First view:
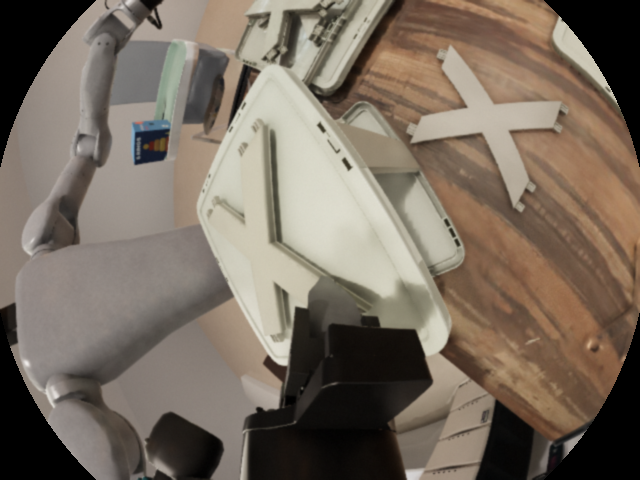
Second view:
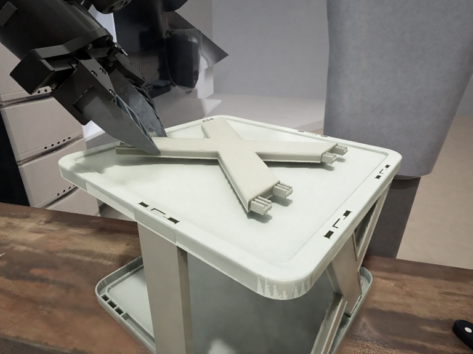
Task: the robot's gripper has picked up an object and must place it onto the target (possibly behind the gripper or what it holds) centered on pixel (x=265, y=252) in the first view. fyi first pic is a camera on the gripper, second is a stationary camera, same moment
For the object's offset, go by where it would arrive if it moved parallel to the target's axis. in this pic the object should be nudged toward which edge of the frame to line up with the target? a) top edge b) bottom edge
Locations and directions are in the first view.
b
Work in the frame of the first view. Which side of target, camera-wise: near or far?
Near.
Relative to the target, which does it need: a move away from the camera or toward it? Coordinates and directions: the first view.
away
